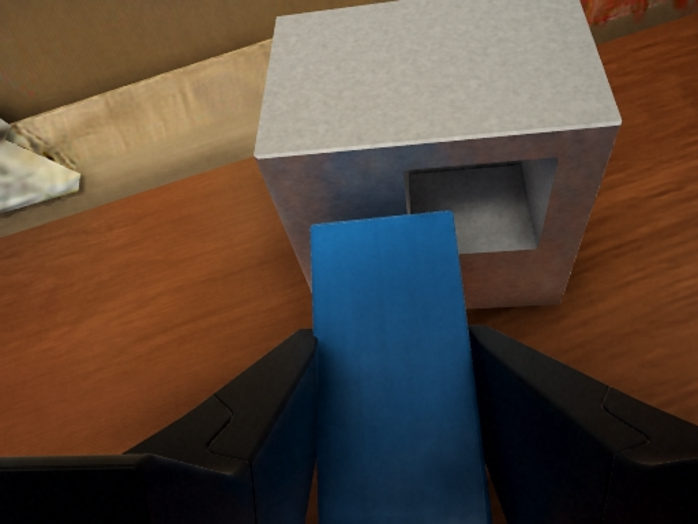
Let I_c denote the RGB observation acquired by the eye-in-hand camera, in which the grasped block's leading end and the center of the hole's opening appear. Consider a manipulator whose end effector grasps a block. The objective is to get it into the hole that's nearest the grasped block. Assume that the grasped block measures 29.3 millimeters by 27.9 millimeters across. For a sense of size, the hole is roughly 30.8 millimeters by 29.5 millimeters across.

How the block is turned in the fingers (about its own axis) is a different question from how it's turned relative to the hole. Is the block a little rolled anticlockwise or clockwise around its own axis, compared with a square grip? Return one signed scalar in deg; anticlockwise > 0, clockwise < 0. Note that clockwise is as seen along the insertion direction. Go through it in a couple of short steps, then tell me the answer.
Across its leading end, its midline runs from [322, 249] to [450, 237]
Square in the fingers, that would run from [321, 246] to [449, 240]
So it's rolled about 8° anticlockwise
Answer: 8

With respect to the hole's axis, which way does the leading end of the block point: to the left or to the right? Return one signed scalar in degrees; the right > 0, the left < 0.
-2

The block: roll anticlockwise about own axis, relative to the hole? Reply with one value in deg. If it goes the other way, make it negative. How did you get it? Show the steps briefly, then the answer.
Across its leading end, its midline runs from [322, 249] to [450, 237]
Matched to the hole, that would run from [323, 249] to [450, 236]
So it's rolled about 1° clockwise
Answer: -1

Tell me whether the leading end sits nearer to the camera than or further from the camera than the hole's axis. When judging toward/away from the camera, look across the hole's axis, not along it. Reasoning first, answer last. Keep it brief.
Leading end at [385, 243], hole at [476, 213]
Gap along the axis ≈ 5.0 mm
Pushed straight in, it lands at [385, 225]
Its miss has a component of 4.5 px further from the camera
Scale that way ≈ 2.78 px/mm
Offset = 4.5 / 2.78 = 1.6 mm
Answer: further

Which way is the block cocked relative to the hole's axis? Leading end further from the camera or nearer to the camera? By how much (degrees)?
13° nearer

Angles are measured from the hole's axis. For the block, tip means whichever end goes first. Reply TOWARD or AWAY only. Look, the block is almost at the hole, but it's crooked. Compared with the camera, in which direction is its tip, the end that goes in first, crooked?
TOWARD

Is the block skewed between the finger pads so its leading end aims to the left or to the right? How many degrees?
2° left

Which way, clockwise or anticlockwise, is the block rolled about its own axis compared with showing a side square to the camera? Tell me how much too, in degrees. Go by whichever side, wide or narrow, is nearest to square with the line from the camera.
3° anticlockwise

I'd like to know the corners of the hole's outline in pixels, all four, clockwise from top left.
[402, 170], [558, 157], [537, 249], [412, 257]

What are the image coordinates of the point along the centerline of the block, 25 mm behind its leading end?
[394, 357]

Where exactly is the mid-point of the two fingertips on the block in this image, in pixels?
[381, 353]

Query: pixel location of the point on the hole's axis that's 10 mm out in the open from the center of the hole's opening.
[481, 251]

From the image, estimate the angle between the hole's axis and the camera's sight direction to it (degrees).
52

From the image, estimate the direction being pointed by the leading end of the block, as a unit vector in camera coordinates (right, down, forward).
[-0.05, -0.94, 0.35]

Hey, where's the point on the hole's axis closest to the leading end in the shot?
[478, 232]
